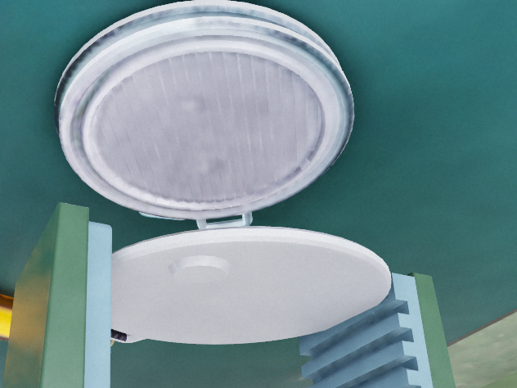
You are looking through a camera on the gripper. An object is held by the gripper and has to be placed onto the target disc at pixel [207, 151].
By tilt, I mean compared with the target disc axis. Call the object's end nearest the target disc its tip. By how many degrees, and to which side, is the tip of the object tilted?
2° to the right
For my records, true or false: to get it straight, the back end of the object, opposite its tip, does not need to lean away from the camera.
True
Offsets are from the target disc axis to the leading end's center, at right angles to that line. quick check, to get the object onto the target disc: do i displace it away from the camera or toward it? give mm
toward the camera, 4.1 mm
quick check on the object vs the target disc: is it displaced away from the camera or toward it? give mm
away from the camera, 4.1 mm
